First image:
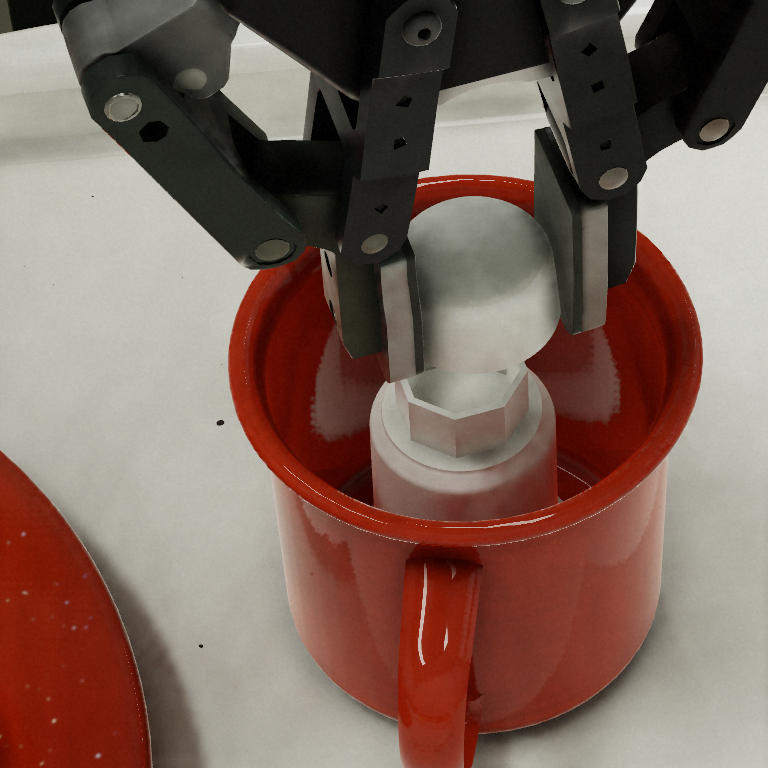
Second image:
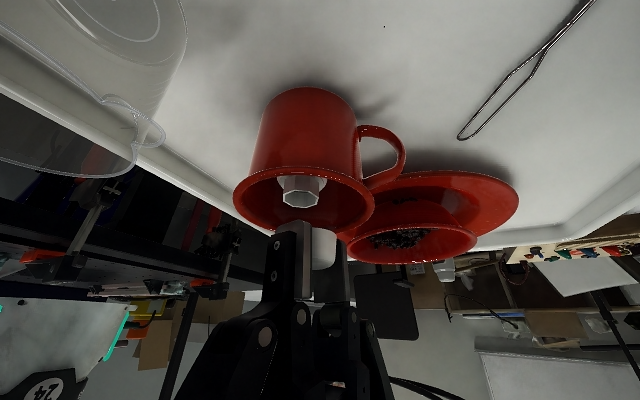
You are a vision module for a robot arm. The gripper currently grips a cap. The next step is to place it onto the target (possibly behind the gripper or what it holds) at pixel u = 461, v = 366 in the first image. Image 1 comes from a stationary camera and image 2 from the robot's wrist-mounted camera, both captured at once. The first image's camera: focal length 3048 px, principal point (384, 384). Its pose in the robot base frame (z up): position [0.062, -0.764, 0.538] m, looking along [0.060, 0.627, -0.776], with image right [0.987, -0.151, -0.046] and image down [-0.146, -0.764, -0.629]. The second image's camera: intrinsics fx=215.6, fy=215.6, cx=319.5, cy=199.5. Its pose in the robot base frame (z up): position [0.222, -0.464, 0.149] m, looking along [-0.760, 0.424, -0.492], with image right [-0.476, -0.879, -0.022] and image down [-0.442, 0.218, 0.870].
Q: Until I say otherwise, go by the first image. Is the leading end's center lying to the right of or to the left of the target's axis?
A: Right

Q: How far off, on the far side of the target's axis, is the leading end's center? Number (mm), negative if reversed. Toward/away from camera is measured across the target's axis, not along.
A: -10.1

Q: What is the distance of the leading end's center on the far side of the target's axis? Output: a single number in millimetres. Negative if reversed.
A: -10.1

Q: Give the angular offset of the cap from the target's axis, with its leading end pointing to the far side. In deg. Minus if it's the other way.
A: 1
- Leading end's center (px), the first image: (475, 306)
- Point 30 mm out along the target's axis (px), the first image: (457, 266)
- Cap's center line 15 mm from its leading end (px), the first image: (472, 254)
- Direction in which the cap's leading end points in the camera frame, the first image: [0.06, 0.62, 0.79]
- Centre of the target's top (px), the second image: (300, 199)
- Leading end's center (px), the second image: (310, 237)
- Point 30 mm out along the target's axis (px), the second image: (297, 240)
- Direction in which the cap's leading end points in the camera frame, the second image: [0.00, -0.87, 0.49]
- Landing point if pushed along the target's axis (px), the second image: (312, 194)
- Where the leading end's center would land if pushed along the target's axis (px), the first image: (478, 406)

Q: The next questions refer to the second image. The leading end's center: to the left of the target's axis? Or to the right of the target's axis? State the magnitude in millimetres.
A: Right, 7.8 mm

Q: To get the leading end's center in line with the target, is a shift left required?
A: Yes
